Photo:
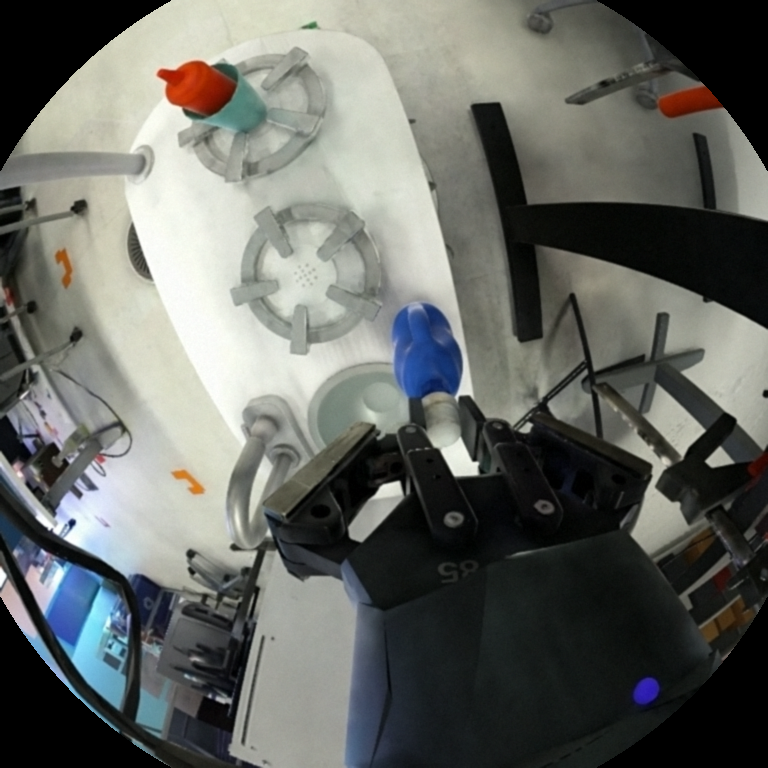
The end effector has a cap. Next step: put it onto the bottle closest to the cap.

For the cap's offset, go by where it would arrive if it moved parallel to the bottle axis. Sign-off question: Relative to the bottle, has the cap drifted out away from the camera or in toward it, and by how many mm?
In toward the camera, 2.2 mm
